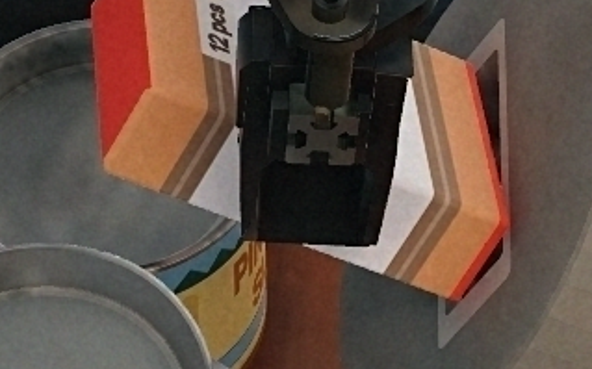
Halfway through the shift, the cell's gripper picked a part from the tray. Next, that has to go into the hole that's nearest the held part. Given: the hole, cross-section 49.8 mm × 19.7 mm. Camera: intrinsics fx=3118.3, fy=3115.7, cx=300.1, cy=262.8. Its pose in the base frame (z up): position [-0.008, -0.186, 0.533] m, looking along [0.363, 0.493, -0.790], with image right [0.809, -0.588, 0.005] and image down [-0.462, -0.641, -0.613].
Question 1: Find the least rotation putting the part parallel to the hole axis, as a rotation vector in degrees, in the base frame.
[0, 0, 0]
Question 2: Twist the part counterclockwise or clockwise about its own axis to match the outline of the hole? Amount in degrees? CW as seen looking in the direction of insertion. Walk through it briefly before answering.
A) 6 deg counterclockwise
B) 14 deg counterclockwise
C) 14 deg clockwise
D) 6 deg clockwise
Across its leading end, its midline runs from (441, 218) to (494, 143)
Matched to the hole, that would run from (440, 209) to (495, 152)
So it's rolled about 14° counterclockwise
Final answer: C
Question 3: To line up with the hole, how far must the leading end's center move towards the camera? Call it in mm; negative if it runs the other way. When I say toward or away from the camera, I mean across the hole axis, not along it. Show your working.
Leading end at (467, 181), hole at (471, 180)
Gap along the axis ≈ 0.7 mm
Pushed straight in, it lands at (470, 182)
Its miss has a component of 0.5 px farther from the camera
Scale that way ≈ 2.27 px/mm
Offset = 0.5 / 2.27 = 0.2 mm
Final answer: 0.2
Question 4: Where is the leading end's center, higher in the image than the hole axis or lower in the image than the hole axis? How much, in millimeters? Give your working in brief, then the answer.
Leading end at (467, 181), hole at (471, 180)
Gap along the axis ≈ 0.7 mm
Pushed straight in, it lands at (470, 182)
Its miss has a component of 2.3 px down in the image
Scale that way ≈ 5.51 px/mm
Offset = 2.3 / 5.51 = 0.4 mm
Final answer: lower, 0.4 mm
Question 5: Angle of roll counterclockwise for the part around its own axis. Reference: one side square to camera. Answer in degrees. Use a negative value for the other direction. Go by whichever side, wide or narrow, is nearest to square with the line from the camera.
-32
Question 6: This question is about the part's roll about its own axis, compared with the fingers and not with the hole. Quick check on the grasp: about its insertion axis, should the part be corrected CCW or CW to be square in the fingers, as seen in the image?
CW
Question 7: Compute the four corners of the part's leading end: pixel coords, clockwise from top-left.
(475, 63), (514, 229), (458, 304), (424, 137)
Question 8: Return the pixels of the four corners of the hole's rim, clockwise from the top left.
(498, 47), (503, 259), (445, 317), (442, 107)
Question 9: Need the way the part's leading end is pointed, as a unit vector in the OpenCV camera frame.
[0.87, 0.32, 0.38]
